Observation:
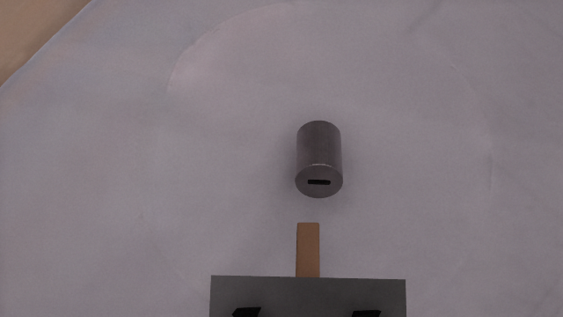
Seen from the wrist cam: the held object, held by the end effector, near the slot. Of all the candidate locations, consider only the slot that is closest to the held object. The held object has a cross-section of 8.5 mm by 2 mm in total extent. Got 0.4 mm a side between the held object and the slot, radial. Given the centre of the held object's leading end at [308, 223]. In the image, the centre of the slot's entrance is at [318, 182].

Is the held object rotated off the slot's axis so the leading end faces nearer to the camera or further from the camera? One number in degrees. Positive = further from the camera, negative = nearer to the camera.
-1
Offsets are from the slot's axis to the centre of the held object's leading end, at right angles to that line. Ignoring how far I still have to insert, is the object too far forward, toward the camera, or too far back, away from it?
It's too far back.
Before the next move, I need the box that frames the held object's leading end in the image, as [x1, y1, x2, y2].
[297, 221, 319, 224]
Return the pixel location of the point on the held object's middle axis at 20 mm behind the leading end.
[307, 267]
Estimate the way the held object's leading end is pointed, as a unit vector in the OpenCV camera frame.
[0.04, -0.69, 0.72]
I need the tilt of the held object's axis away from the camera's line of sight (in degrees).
50°
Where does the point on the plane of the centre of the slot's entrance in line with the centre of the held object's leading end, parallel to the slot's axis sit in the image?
[308, 191]
